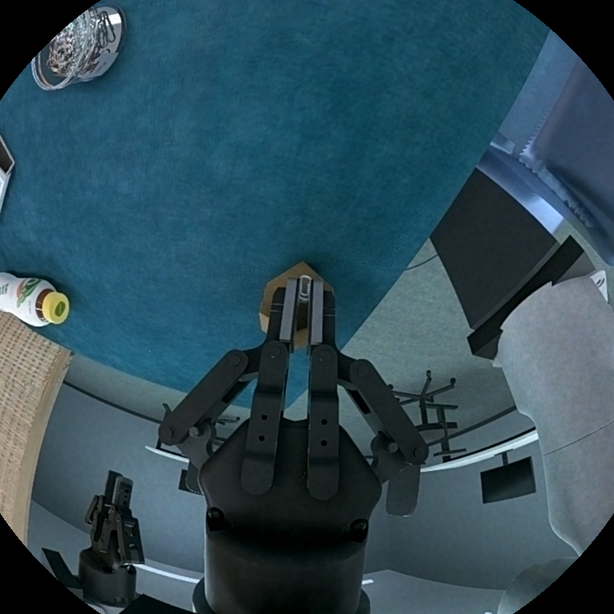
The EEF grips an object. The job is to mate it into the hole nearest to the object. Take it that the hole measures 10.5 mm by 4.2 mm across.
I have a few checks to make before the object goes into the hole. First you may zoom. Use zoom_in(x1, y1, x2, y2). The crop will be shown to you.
zoom_in(250, 230, 350, 330)
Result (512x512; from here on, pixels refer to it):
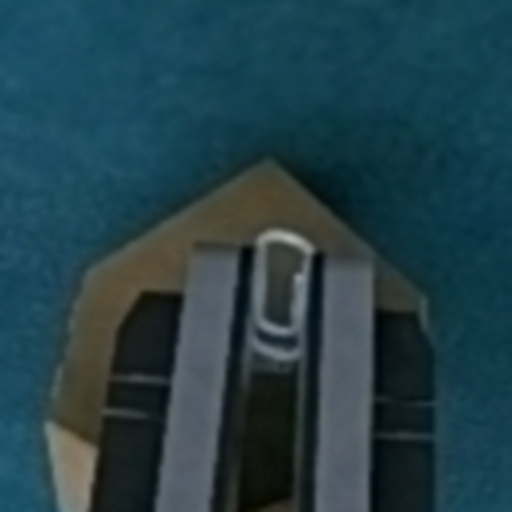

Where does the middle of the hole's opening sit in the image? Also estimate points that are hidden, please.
(244, 355)

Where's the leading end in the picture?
(275, 356)

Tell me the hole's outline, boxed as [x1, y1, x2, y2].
[203, 341, 285, 369]

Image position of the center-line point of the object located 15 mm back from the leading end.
(278, 295)

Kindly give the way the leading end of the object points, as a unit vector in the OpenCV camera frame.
[-0.04, 0.43, 0.90]

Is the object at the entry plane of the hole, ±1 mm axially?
no

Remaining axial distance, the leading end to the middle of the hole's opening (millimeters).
5 mm

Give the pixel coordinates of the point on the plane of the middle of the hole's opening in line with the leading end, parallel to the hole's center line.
(273, 385)

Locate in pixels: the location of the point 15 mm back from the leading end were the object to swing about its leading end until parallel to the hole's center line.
(279, 267)

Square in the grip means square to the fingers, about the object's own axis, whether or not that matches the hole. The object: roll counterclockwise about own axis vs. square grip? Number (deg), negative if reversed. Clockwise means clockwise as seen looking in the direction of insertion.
-11

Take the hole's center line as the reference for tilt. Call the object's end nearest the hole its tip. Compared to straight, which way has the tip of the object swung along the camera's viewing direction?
Away from the camera

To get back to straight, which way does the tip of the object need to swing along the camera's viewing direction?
Toward the camera

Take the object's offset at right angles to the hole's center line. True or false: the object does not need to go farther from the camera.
False

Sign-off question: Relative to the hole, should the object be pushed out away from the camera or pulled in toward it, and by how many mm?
Out away from the camera, 5 mm
